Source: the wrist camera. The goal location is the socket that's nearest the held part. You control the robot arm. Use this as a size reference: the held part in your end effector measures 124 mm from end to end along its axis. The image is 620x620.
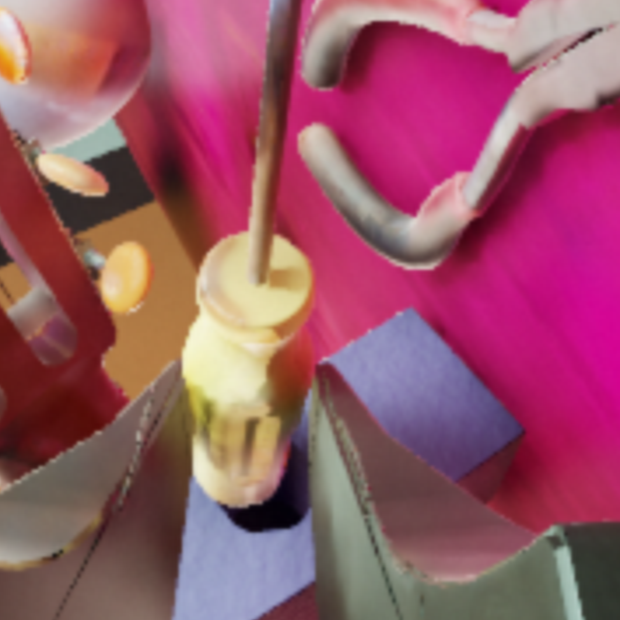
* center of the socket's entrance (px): [265, 484]
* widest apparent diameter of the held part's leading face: 89 px
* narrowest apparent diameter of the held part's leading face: 80 px
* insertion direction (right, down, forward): [-0.01, 0.58, 0.82]
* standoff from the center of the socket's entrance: 1.7 mm
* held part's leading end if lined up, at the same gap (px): [265, 480]
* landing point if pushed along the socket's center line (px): [239, 470]
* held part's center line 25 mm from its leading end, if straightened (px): [231, 407]
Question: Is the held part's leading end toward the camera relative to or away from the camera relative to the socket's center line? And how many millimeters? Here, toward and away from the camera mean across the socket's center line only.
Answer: 3.4 mm away
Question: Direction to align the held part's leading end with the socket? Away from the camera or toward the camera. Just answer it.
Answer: toward
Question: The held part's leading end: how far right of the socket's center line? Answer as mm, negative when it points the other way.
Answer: -4.8
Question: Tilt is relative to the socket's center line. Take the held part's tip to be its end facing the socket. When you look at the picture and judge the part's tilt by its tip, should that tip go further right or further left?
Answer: The tip should go further right.
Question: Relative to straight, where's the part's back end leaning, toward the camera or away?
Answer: It's leaning toward the camera.
